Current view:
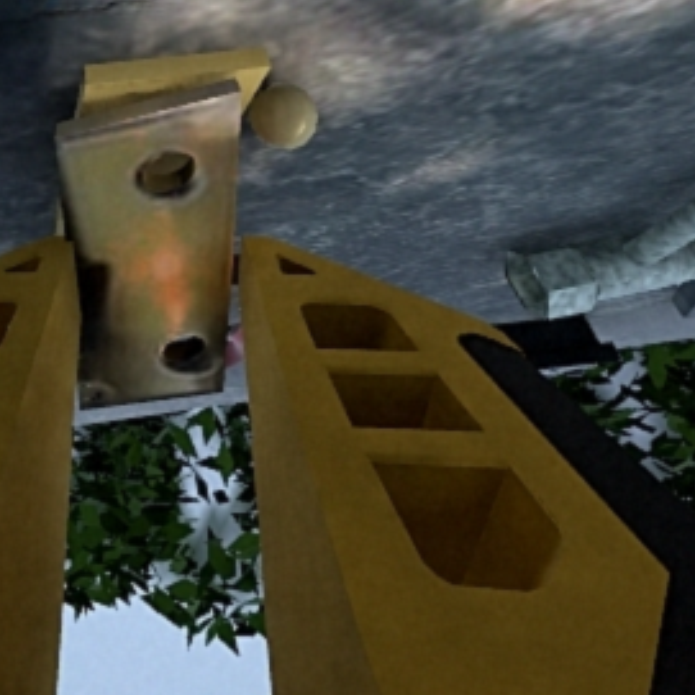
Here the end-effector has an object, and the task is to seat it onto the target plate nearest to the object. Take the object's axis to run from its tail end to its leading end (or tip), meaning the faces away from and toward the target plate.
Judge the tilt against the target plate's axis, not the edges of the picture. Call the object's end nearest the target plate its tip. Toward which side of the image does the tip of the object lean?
Right

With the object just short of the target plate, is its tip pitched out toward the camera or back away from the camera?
Back away from the camera

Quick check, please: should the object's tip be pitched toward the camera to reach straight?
Yes

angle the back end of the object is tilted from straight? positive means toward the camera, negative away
+26.1°
